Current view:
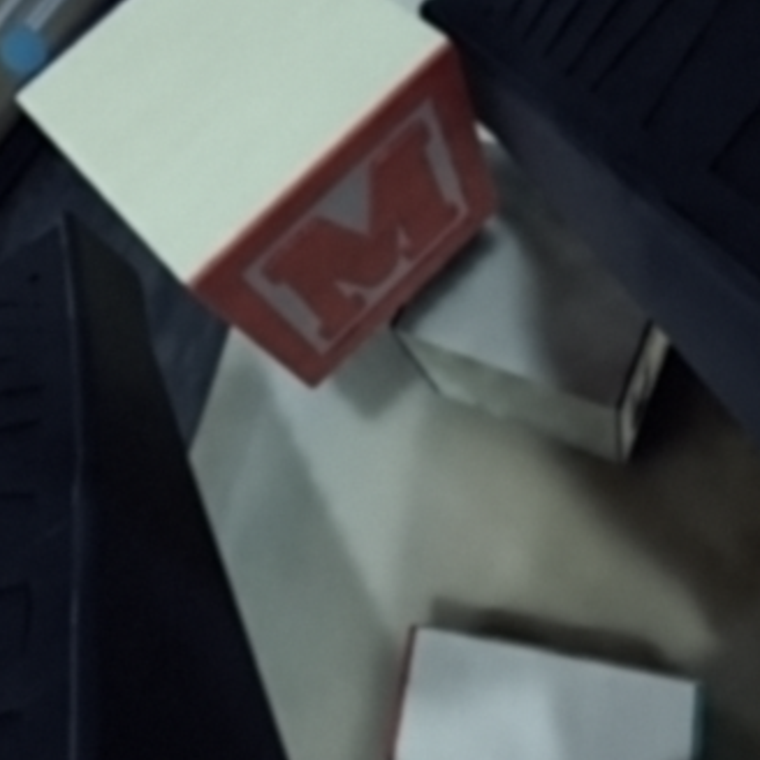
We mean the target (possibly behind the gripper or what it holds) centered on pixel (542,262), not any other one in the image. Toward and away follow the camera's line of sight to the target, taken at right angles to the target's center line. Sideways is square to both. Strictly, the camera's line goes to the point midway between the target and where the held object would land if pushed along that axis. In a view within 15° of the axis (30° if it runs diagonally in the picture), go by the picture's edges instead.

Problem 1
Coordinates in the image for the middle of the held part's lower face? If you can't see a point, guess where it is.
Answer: (323, 221)
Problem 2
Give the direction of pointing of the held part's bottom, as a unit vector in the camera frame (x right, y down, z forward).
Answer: [0.22, 0.39, 0.90]
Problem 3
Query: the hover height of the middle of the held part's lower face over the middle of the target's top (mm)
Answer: 11.8 mm
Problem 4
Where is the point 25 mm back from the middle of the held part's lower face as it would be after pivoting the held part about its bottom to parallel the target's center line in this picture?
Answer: (233, 94)
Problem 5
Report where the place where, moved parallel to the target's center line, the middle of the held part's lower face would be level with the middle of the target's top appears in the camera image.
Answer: (353, 262)
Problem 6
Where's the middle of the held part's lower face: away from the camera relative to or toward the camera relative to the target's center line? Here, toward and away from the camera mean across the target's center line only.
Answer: away
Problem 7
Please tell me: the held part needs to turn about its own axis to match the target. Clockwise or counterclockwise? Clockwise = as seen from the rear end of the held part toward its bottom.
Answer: counterclockwise
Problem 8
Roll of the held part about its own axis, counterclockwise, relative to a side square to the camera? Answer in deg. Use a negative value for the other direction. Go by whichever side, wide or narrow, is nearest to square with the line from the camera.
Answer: 10.6
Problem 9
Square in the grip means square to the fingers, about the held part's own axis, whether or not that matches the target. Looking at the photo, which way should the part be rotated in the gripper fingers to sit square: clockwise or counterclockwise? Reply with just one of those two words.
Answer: clockwise
